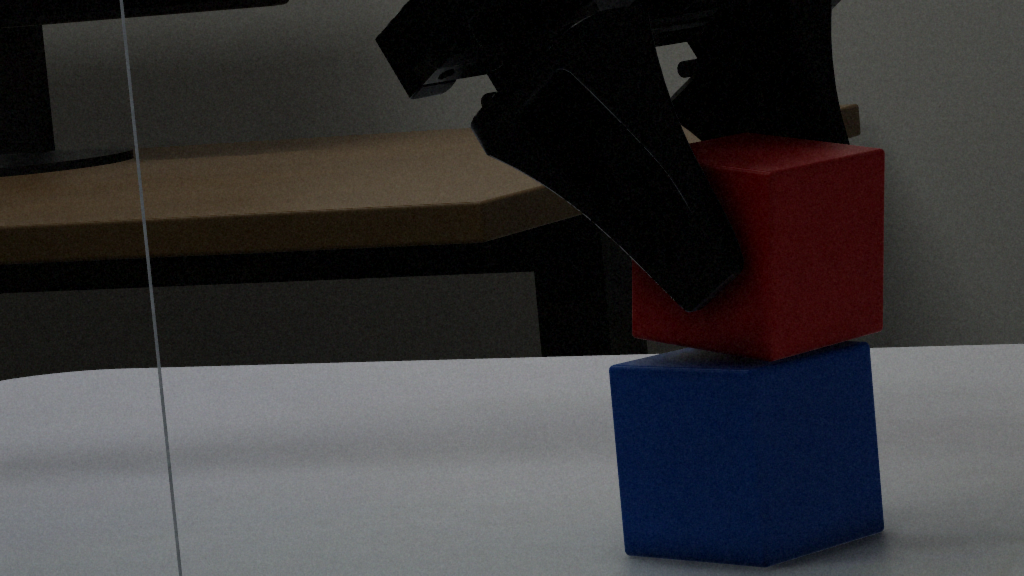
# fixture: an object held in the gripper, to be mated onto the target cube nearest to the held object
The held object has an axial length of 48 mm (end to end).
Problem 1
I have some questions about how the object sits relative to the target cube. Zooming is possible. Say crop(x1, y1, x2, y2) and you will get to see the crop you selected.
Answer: crop(410, 0, 970, 560)
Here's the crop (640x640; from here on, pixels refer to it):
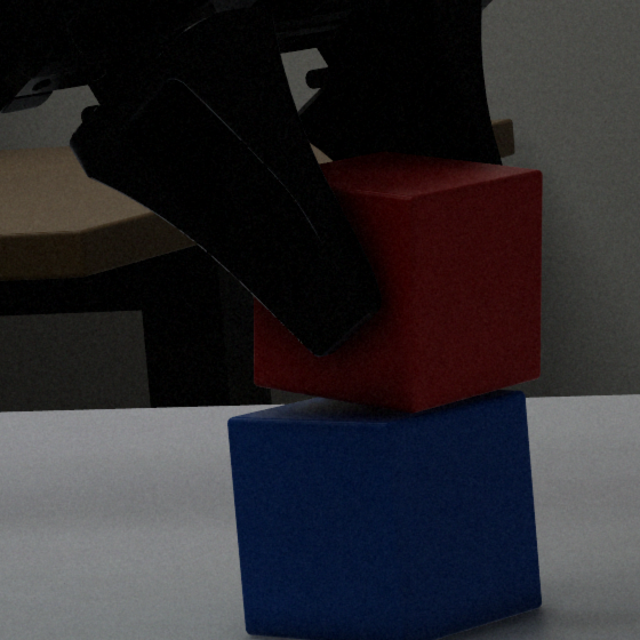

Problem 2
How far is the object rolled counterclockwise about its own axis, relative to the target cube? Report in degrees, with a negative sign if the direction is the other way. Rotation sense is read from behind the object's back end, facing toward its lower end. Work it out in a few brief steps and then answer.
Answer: Across its lower end, its midline runs from (318, 369) to (479, 396)
Matched to the target cube, that would run from (320, 369) to (477, 397)
So it's rolled about 2° counterclockwise
Final answer: +2

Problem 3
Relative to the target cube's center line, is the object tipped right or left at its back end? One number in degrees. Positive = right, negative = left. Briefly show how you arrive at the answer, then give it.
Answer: Lower end at (397, 382)
30 mm back along its center line: (397, 252)
If it were straight, that would be at (386, 251)
The difference has a component of 11.2 px right
At about 4.44 px/mm, that's 11.2 / 4.44 = 2.5 mm
Its back end leans asin(2.5 / 30) = 5° that way, so its lower end points left
Final answer: +5

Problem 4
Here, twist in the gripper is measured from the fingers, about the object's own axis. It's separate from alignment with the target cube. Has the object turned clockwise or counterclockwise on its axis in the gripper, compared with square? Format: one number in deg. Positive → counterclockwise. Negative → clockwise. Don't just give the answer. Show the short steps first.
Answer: Across its lower end, its midline runs from (318, 369) to (479, 396)
Square in the fingers, that would run from (319, 369) to (477, 397)
So it's rolled about 1° counterclockwise
Final answer: +1

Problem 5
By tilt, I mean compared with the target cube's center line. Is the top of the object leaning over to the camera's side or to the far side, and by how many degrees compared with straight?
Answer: To the camera's side, 5 degrees.

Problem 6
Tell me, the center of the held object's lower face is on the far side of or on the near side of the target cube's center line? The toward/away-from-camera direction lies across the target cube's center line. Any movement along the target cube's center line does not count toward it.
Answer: Far side

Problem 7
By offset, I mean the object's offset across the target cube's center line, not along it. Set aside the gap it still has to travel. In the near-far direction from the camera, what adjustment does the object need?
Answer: Move it nearer the camera.

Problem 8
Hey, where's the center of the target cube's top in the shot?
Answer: (375, 403)

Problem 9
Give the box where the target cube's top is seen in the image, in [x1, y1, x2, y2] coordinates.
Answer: [223, 384, 528, 423]

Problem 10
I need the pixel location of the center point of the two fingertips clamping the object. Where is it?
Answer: (430, 307)

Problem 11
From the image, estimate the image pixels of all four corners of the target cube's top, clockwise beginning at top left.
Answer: (223, 417), (364, 384), (528, 389), (388, 423)

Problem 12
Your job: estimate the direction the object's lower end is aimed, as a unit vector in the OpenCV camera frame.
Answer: [0.01, 0.98, 0.20]

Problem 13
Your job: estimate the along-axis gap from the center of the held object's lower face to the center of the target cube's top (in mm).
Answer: 3.5 mm

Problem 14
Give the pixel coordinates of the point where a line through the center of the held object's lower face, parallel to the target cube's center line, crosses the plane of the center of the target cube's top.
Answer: (398, 398)
